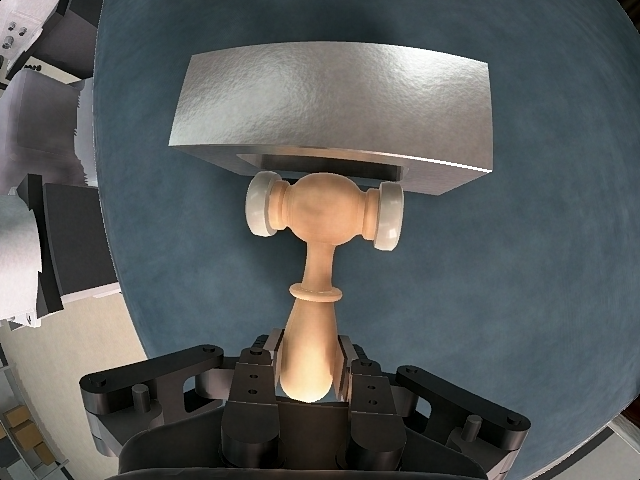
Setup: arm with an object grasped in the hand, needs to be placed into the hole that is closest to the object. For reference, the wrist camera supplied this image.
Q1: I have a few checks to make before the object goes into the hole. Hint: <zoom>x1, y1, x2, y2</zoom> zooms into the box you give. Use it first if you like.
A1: <zoom>100, 80, 440, 420</zoom>
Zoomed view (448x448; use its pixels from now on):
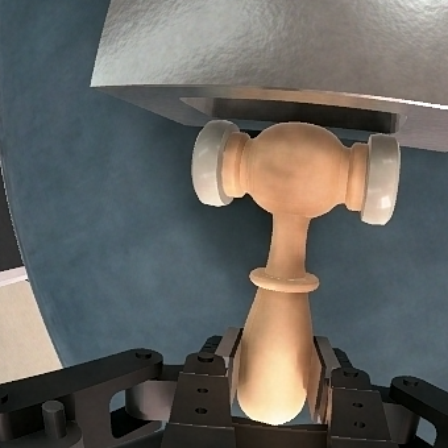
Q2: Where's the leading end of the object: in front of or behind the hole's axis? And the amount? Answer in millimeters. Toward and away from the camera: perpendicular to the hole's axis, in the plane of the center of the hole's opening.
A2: Unclear from this view: probably between 10 mm behind and 20 mm behind. A closer look or another angle would help.
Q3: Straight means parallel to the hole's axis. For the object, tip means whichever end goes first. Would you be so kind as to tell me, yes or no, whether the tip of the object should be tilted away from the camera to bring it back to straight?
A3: No
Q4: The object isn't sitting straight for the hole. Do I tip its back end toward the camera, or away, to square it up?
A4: Away
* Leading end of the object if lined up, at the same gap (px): [293, 116]
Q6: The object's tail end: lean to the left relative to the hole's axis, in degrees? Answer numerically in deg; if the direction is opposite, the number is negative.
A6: -0.4
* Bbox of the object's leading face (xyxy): [216, 116, 390, 133]
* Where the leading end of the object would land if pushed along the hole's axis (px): [301, 122]
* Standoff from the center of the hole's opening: 1 mm
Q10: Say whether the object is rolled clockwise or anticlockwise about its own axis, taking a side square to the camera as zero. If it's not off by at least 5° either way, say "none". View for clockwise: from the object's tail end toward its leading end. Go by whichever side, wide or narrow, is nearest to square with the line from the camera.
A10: Anticlockwise
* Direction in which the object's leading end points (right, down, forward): [0.11, -0.99, -0.01]
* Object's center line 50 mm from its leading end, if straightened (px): [285, 253]
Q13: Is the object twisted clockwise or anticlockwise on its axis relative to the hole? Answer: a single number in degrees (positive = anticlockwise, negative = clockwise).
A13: -1.2
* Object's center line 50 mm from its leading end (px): [286, 254]
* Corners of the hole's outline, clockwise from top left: [172, 96], [411, 114], [395, 135], [212, 118]
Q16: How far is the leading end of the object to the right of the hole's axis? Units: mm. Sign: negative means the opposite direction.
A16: +3
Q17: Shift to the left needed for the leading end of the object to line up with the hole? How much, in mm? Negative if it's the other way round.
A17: +3
